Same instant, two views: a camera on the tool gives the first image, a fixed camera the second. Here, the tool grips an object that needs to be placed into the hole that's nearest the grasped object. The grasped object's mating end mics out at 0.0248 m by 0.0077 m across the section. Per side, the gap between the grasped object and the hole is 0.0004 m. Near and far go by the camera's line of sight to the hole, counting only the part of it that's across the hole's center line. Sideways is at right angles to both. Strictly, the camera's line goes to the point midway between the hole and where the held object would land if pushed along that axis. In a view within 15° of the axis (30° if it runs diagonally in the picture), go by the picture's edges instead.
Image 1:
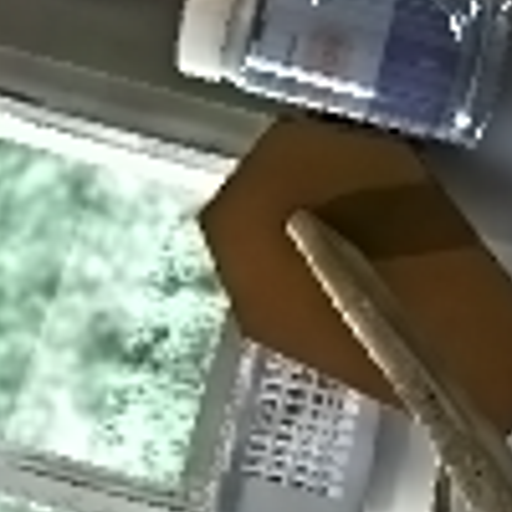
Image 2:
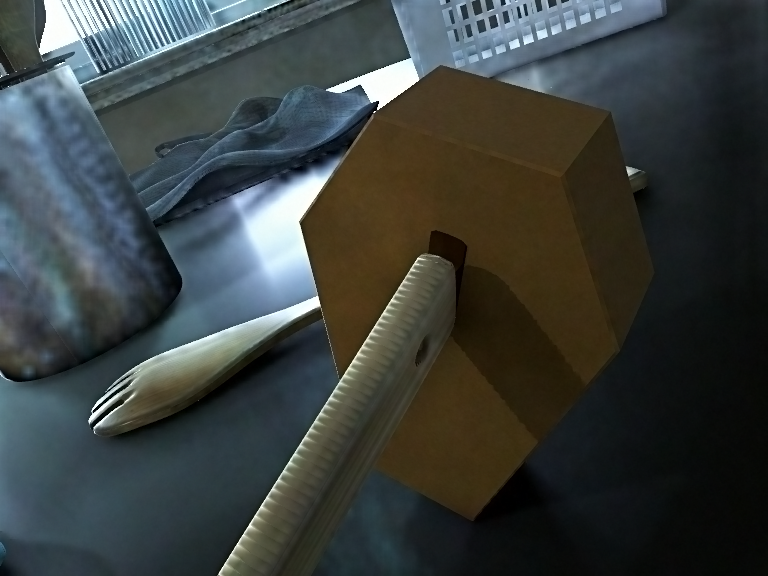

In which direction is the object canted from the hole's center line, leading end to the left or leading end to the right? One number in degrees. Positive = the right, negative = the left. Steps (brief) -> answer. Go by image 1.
Leading end at (321, 235)
50 mm back along its center line: (355, 293)
If it were straight, that would be at (317, 263)
The difference has a component of 37.2 px to the right
At about 3.93 px/mm, that's 37.2 / 3.93 = 9.5 mm
Its back end leans asin(9.5 / 50) = 11° that way, so its leading end points to the left
Answer: -11

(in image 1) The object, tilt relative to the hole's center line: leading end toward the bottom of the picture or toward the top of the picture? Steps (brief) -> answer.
Leading end at (321, 235)
50 mm back along its center line: (355, 293)
If it were straight, that would be at (317, 263)
The difference has a component of 30.8 px toward the bottom of the picture
At about 3.86 px/mm, that's 30.8 / 3.86 = 8.0 mm
Its back end leans asin(8.0 / 50) = 9° that way, so its leading end points toward the top of the picture
Answer: Up

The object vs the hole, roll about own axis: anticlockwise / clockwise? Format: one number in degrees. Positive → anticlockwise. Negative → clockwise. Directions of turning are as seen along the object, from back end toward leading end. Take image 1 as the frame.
+1

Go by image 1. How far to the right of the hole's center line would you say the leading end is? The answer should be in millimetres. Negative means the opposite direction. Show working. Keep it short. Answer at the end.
Leading end at (321, 235), hole at (323, 240)
Gap along the axis ≈ 2.6 mm
Pushed straight in, it lands at (322, 234)
Its miss has a component of 1.2 px to the left
Scale that way ≈ 3.34 px/mm
Offset = 1.2 / 3.34 = 0.4 mm
Answer: -0.4

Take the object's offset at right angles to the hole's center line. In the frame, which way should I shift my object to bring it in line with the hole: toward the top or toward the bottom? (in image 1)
bottom

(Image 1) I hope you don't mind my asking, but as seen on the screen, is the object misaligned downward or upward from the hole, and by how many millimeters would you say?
Upward, 1.8 mm
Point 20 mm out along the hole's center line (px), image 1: (321, 250)
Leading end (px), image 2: (443, 284)
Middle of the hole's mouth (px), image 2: (442, 281)
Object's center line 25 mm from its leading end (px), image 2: (384, 376)
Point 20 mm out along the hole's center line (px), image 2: (397, 336)
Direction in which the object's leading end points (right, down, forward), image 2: [0.50, -0.72, 0.48]
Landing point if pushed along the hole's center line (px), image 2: (448, 278)
